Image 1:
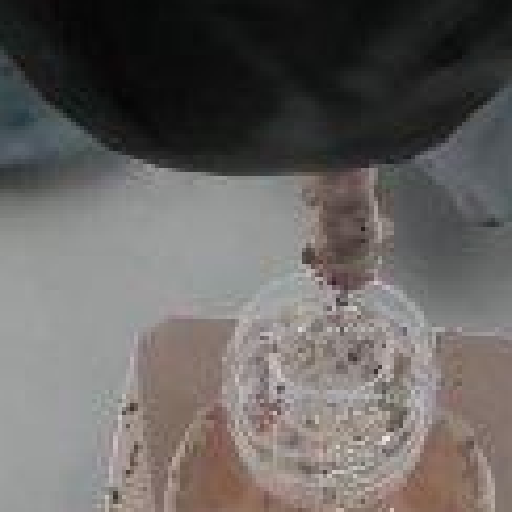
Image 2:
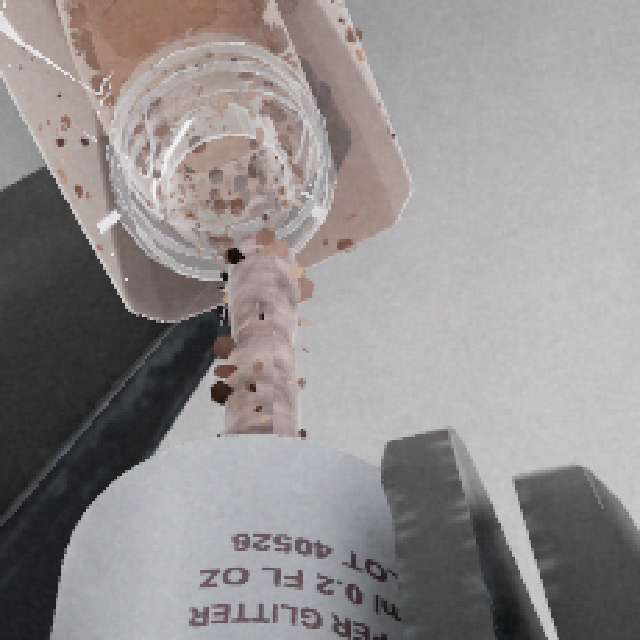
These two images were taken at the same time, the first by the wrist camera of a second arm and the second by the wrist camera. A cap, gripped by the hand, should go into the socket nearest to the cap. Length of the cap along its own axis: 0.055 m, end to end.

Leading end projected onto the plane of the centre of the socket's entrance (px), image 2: (244, 199)
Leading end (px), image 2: (263, 252)
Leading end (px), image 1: (344, 266)
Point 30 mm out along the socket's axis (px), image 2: (355, 549)
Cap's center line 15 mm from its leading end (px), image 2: (259, 428)
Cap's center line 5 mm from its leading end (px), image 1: (339, 218)

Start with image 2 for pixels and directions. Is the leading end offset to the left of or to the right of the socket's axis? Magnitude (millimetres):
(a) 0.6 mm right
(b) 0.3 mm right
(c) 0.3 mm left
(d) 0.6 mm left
a

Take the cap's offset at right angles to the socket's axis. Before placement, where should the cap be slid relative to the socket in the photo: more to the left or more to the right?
It should be slid more to the left.
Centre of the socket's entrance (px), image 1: (331, 341)

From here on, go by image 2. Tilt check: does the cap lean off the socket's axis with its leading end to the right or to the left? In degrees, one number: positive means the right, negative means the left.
10

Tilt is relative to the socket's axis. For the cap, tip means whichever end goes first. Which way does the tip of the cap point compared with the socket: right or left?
Right

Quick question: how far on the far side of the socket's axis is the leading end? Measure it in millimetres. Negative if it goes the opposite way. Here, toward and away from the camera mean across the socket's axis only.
0.5
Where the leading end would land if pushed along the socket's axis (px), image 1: (341, 333)
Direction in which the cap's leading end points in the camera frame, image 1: [-0.01, 0.42, 0.91]
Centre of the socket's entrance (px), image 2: (230, 195)
